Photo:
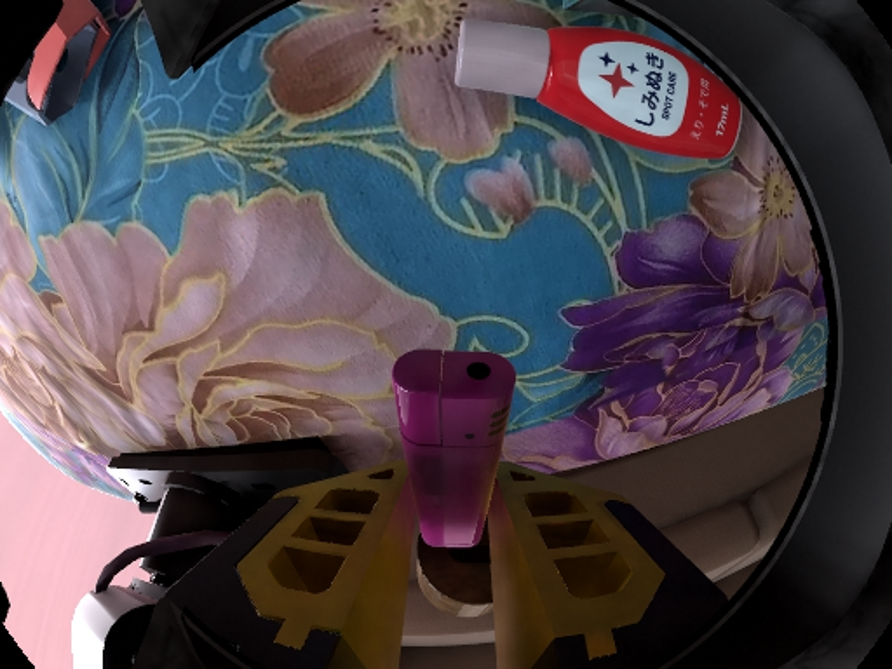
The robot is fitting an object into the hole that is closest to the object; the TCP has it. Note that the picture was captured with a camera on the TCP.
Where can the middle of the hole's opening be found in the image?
(477, 548)
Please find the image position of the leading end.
(451, 534)
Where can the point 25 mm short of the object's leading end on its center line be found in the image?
(451, 506)
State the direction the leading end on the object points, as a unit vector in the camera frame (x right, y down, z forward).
[0.01, 0.76, 0.65]
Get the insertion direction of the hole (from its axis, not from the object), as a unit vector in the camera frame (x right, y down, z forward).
[-0.06, 0.78, 0.62]
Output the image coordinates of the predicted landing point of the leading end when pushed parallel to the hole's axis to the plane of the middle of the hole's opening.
(449, 543)
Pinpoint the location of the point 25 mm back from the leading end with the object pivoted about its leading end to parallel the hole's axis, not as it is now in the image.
(457, 503)
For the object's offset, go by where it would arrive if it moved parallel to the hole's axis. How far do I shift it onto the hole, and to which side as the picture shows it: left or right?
10.0 mm to the right
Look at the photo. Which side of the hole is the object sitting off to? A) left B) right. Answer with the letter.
A
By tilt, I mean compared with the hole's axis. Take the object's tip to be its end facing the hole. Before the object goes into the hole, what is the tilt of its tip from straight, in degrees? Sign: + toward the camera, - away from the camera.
-3.3°
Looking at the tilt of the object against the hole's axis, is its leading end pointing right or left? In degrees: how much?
3.0 degrees right
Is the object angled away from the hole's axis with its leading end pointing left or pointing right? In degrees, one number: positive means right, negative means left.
3.0
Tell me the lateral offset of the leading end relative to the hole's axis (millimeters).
10.0
